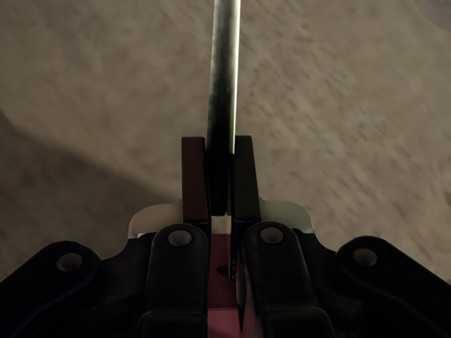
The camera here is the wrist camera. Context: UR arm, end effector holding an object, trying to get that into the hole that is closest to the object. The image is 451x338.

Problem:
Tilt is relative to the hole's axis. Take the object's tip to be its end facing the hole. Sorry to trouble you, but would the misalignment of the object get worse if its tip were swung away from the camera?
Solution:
Yes
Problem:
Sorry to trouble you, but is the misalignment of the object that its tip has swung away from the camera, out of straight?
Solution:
Yes
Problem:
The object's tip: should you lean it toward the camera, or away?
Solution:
toward
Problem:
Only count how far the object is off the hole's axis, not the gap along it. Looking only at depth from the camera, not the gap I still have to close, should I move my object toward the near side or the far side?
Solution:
Toward the near side.
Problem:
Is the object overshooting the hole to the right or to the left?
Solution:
left
